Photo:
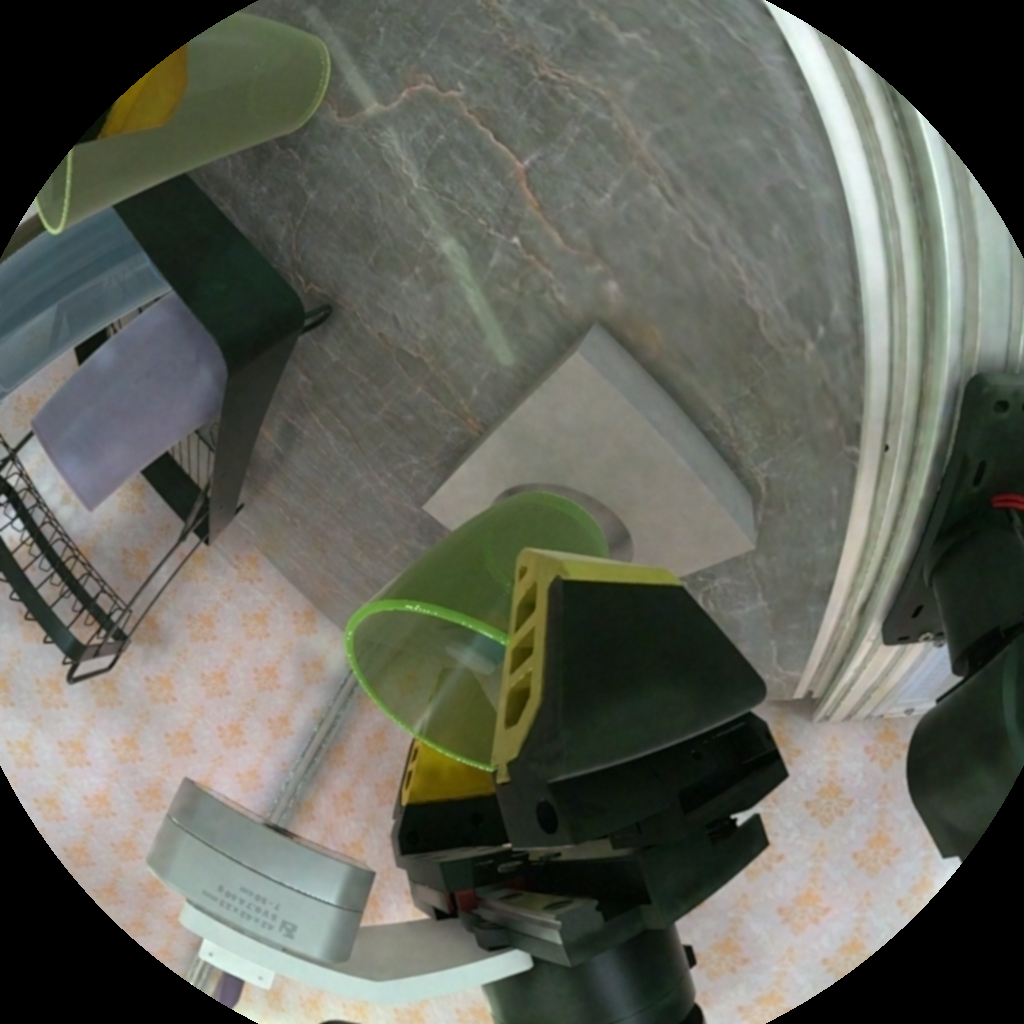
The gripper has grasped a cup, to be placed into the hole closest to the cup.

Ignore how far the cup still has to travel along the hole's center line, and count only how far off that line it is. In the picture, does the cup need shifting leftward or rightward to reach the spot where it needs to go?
It needs shifting rightward.
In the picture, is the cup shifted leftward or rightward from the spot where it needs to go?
It's shifted leftward.
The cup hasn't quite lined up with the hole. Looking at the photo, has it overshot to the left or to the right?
It has overshot to the left.
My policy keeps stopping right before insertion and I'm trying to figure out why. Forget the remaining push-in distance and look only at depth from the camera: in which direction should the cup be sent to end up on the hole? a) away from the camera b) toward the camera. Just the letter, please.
a
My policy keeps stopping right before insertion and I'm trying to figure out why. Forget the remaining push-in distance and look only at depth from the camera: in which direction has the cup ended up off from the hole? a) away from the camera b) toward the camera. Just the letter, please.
b
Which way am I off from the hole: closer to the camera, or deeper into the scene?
Closer to the camera.
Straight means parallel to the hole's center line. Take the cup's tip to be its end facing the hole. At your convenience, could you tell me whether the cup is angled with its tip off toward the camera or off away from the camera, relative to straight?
Away
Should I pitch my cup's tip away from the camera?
No.
